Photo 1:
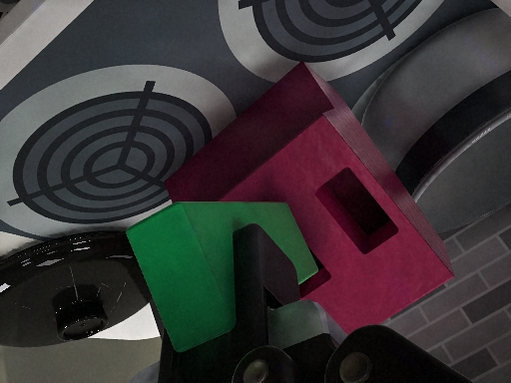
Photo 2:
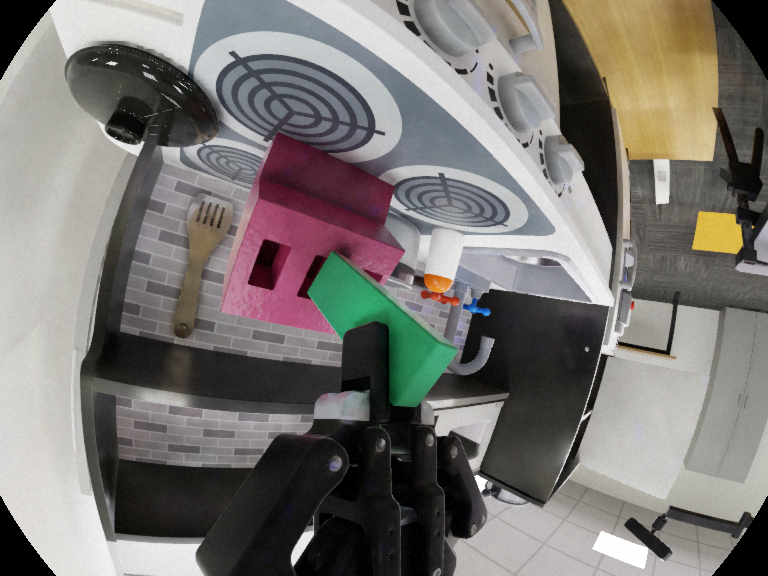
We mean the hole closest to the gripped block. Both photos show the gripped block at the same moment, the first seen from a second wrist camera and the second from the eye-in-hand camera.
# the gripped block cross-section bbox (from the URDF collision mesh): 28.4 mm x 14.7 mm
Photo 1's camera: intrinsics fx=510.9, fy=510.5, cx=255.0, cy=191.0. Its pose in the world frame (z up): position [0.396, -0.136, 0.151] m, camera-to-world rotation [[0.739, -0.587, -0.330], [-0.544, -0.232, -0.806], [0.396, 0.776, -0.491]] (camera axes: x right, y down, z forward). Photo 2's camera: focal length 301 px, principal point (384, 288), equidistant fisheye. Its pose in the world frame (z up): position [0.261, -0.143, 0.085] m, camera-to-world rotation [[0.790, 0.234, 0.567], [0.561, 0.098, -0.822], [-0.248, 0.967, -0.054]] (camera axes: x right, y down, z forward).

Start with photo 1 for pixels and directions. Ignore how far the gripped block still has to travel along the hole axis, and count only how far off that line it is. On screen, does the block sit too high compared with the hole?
Yes
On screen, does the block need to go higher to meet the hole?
No
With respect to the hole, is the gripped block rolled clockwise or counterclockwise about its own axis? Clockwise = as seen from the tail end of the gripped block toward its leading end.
Clockwise
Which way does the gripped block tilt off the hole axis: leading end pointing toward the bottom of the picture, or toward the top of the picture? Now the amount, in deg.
13 degrees down
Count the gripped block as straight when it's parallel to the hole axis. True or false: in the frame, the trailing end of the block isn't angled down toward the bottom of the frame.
True
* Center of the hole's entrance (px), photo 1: (291, 258)
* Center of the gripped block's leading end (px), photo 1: (285, 243)
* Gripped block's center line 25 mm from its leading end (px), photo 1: (266, 249)
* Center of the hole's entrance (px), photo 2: (318, 279)
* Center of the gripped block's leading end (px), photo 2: (328, 275)
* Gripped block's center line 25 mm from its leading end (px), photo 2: (347, 295)
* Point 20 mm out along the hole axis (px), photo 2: (325, 300)
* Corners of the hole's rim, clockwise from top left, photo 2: (316, 254), (341, 262), (320, 301), (296, 296)
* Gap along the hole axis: 3.7 mm
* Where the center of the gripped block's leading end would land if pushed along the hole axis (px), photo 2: (327, 272)
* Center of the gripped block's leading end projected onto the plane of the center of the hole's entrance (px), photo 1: (287, 240)
